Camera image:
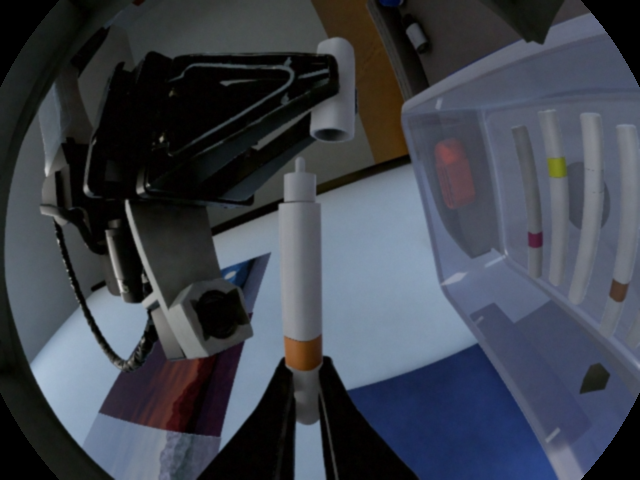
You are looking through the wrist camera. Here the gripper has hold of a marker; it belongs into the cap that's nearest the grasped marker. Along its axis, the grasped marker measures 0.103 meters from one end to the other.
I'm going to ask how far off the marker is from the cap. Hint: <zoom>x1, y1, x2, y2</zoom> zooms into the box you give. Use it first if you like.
<zoom>200, 120, 390, 310</zoom>
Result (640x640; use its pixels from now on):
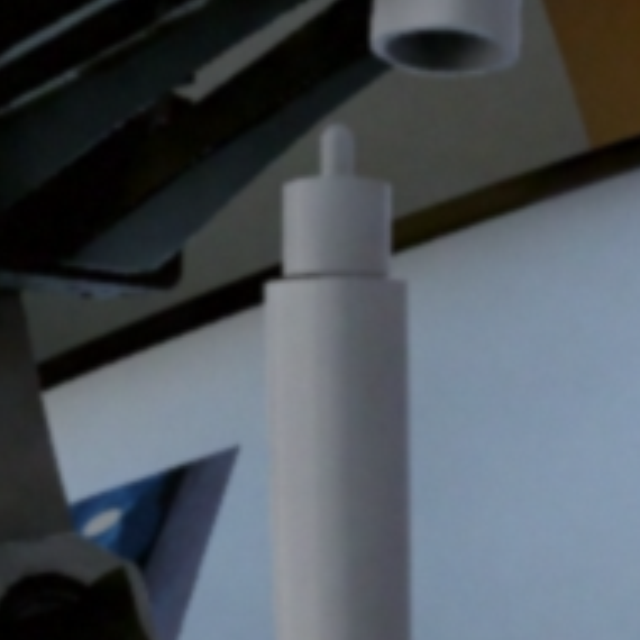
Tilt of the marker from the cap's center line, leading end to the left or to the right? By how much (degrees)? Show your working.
Leading end at (337, 125)
50 mm back along its center line: (344, 626)
If it were straight, that would be at (311, 628)
The difference has a component of 32.6 px to the right
At about 9.9 px/mm, that's 32.6 / 9.9 = 3.3 mm
Its tail end leans asin(3.3 / 50) = 4° that way, so its leading end points to the left
=> left, 4°
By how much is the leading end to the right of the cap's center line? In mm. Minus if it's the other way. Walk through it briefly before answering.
Leading end at (337, 125), cap at (444, 52)
Gap along the axis ≈ 5.8 mm
Pushed straight in, it lands at (341, 70)
Its miss has a component of 102.3 px to the left
Scale that way ≈ 10.49 px/mm
Offset = 102.3 / 10.49 = 9.8 mm
=> -9.8
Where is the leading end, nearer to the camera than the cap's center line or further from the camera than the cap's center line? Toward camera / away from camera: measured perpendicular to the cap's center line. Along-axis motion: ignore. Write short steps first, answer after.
Leading end at (337, 125), cap at (444, 52)
Gap along the axis ≈ 5.8 mm
Pushed straight in, it lands at (341, 70)
Its miss has a component of 24.0 px further from the camera
Scale that way ≈ 3.57 px/mm
Offset = 24.0 / 3.57 = 6.7 mm
=> further
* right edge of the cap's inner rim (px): (505, 57)
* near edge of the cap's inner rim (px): (450, 29)
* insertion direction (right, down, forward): [0.05, -1.00, -0.06]
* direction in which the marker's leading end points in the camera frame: [-0.01, -1.00, -0.08]
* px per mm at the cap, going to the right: 10.9
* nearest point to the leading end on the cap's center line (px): (442, 111)
